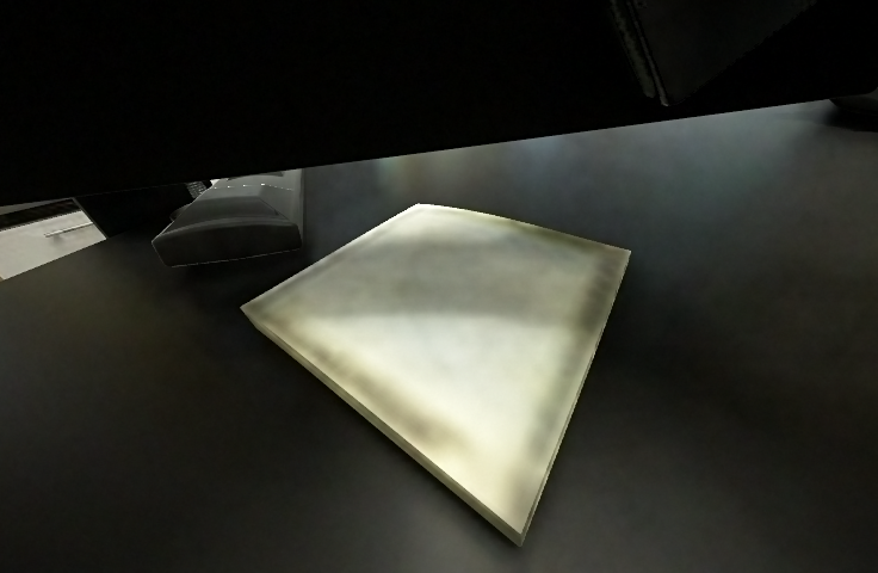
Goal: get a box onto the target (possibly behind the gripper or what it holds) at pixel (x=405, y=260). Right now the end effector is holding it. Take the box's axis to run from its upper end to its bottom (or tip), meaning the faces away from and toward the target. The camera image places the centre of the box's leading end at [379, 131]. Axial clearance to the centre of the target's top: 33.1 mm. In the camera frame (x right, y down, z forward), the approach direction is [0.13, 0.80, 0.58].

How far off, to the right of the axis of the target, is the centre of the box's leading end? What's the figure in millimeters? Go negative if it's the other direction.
-0.4
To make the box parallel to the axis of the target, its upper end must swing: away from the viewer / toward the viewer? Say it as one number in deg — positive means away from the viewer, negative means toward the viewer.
1
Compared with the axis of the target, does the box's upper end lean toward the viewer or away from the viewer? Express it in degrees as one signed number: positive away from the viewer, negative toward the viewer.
-1
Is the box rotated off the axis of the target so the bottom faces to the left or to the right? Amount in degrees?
0 deg
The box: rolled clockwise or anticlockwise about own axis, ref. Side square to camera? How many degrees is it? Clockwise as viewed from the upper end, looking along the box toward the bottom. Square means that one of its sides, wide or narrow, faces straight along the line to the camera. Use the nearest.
11 deg clockwise
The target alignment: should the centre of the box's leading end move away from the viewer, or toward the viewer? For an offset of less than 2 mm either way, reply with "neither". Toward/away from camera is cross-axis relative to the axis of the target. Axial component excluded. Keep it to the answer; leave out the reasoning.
neither
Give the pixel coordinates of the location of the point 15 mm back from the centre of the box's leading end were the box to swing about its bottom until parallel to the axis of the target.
[362, 41]
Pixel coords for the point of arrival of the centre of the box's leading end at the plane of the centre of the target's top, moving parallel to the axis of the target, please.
[403, 261]
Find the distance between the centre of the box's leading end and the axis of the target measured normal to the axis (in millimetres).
0.5
